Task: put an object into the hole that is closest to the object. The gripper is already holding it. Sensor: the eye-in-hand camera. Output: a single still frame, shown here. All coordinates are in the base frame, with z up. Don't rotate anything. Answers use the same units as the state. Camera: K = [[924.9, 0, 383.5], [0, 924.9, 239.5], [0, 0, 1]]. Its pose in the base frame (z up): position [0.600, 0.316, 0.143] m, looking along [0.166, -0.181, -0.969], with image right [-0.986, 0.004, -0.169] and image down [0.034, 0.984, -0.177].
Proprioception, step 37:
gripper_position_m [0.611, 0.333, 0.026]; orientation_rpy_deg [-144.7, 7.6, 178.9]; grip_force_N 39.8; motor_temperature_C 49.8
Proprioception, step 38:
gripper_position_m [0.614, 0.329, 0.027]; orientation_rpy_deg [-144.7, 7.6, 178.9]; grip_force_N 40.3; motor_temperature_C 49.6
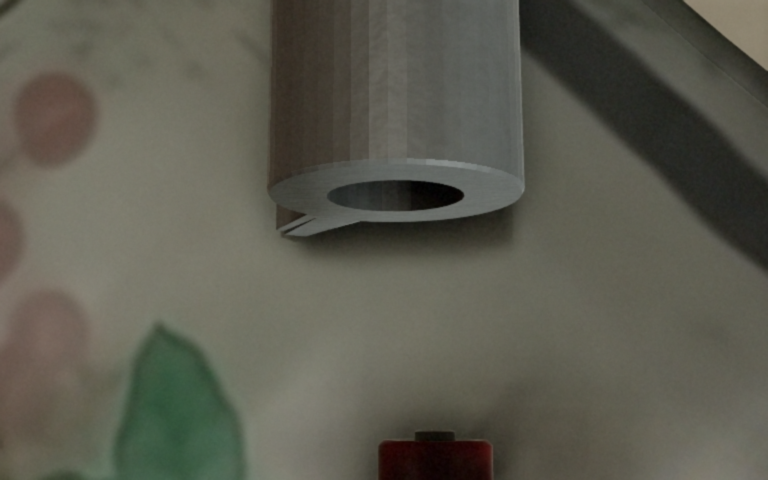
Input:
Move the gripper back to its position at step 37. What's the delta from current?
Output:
[-0.003, 0.004, -0.001]

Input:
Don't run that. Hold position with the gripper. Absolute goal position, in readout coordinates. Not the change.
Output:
[0.614, 0.329, 0.027]
